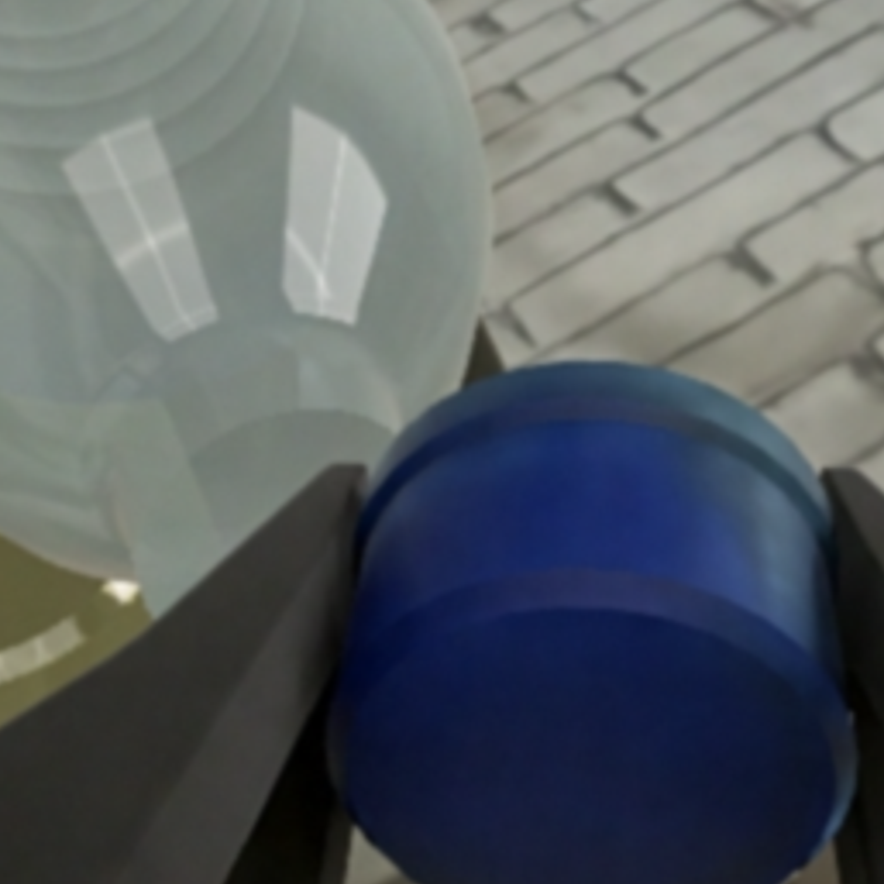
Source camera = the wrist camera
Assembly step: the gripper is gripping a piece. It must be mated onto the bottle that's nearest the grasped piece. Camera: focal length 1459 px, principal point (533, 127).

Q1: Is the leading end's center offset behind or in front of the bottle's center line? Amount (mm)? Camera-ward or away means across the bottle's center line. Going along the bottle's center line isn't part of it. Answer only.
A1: 4.5 mm in front
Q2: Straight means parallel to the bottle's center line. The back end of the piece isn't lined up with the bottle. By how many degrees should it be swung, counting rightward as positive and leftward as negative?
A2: +25°
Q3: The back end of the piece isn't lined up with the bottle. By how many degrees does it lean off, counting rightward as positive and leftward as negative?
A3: -25°
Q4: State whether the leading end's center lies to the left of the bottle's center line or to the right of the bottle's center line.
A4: right
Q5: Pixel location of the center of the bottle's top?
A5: (288, 538)
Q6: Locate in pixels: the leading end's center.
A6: (594, 553)
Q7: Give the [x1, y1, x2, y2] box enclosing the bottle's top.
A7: [133, 409, 430, 660]
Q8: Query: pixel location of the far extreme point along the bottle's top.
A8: (345, 635)
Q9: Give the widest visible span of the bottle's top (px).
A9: 311
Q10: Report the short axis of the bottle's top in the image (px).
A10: 230
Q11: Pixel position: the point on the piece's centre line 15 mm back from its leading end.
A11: (590, 720)
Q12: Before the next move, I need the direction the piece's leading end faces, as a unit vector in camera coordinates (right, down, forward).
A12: [0.06, -0.46, 0.88]
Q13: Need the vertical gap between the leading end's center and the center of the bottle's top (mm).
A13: 24.0
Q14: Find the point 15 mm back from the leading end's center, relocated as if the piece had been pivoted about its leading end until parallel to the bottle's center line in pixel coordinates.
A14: (689, 695)
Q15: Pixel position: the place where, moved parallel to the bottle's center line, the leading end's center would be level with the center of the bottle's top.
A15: (482, 385)
